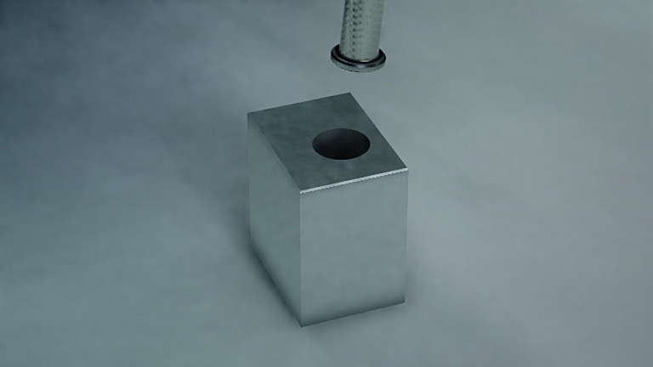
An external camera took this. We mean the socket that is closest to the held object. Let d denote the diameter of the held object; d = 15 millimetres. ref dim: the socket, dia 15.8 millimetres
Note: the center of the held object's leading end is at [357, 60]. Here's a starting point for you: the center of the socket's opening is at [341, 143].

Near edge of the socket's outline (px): [340, 159]
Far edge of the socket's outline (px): [341, 128]
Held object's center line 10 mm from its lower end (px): [361, 27]
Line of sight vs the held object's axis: 64°
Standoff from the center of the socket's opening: 21 mm
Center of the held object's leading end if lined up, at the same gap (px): [341, 78]
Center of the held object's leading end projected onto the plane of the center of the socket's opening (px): [357, 124]
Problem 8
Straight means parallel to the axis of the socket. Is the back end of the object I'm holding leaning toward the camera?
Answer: No.
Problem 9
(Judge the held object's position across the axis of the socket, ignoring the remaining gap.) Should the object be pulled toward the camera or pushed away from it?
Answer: pulled
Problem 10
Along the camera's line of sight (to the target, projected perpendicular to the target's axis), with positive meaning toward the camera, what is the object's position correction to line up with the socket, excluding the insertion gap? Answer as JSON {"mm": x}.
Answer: {"mm": 10}
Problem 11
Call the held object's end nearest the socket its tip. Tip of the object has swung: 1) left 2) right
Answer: 1
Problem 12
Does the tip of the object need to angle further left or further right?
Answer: Further right
